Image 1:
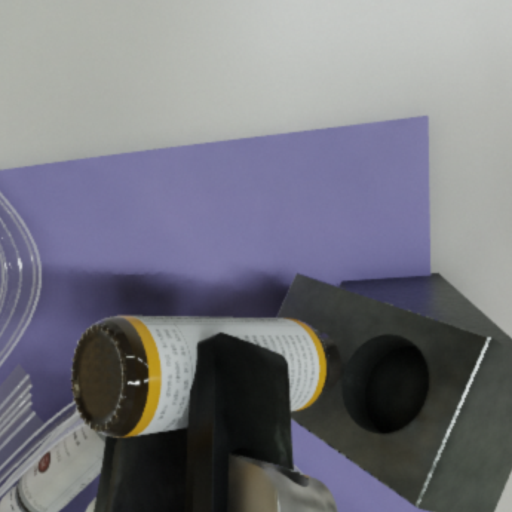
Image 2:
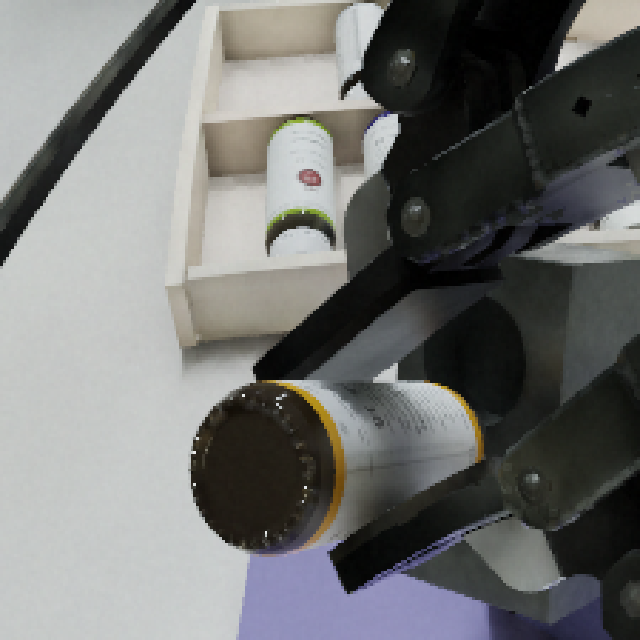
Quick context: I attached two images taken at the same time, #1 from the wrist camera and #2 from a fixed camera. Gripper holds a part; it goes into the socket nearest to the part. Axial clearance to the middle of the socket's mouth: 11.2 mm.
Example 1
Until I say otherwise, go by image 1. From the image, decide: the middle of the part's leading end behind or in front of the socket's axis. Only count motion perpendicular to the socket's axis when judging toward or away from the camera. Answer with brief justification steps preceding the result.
Image 1: leading end at (313, 362), socket at (382, 382)
Image 2: leading end at (445, 445), socket at (472, 360)
Let g be the gap along the axis, d the offset away from image 1's camera, and s the offset downward in image 1
s ≈ 2.5 mm
In image 1 it looks 18.6 mm out along the axis: 0.61 g + 0.8 d - 0.01 s = 18.6
In image 2 it looks 15.0 mm across the axis (down is positive): 0.97 d + 0.26 s = 15.0
Solving: g = 11.1 mm, d = 14.8 mm
=> Behind

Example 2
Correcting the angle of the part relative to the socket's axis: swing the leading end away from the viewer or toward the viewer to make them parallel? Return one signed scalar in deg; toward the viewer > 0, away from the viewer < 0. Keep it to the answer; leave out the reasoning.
10
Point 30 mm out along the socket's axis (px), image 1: (307, 349)
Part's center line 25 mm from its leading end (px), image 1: (252, 366)
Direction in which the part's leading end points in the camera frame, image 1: [0.76, 0.10, 0.65]
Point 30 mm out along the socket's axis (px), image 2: (369, 381)
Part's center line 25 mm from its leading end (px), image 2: (388, 453)
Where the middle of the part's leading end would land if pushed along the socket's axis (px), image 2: (481, 435)
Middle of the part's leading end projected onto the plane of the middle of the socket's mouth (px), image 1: (339, 373)

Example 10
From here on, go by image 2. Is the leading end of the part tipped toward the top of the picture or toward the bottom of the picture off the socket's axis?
Down

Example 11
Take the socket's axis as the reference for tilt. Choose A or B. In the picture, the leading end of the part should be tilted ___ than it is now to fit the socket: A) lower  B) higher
B
